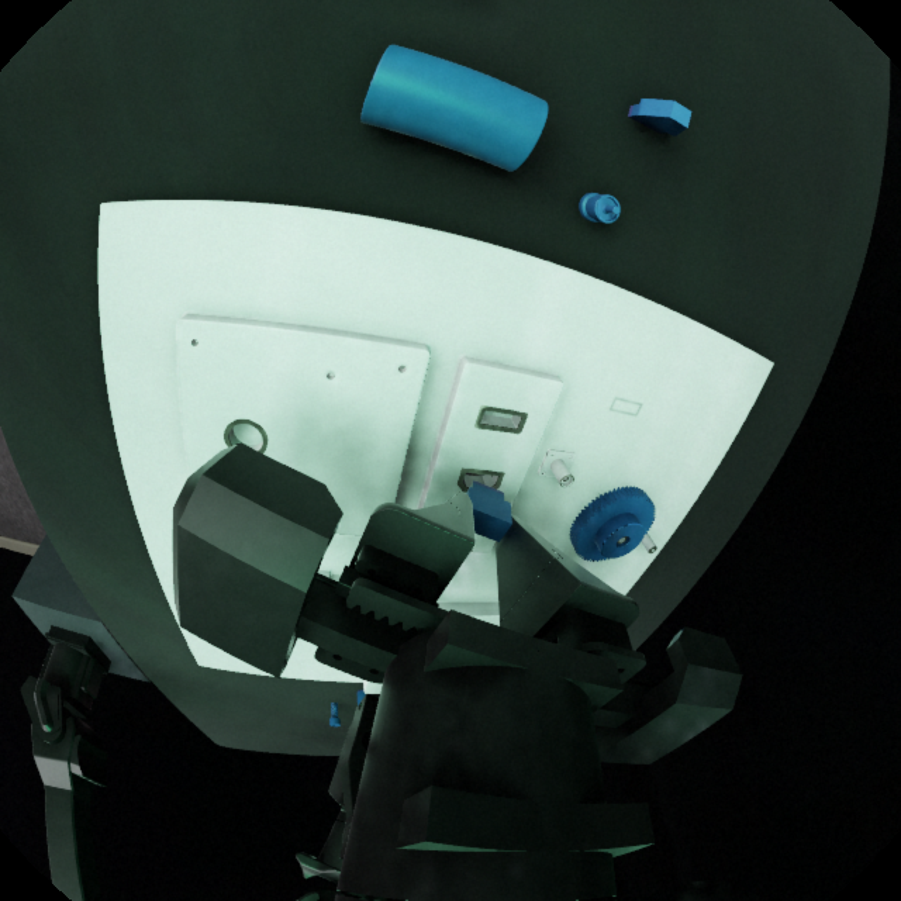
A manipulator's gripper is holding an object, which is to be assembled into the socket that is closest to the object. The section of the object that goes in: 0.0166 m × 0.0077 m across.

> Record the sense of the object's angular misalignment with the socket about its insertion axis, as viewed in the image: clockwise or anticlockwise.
clockwise

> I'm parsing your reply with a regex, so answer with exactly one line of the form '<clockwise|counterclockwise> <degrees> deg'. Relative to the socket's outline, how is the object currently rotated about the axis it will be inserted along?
clockwise 6 deg

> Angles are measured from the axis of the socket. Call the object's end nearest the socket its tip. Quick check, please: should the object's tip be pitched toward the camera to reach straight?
Yes

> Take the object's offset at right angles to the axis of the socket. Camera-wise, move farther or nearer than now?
Farther

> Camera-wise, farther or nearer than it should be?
Nearer

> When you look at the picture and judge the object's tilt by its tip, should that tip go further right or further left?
The tip should go further left.
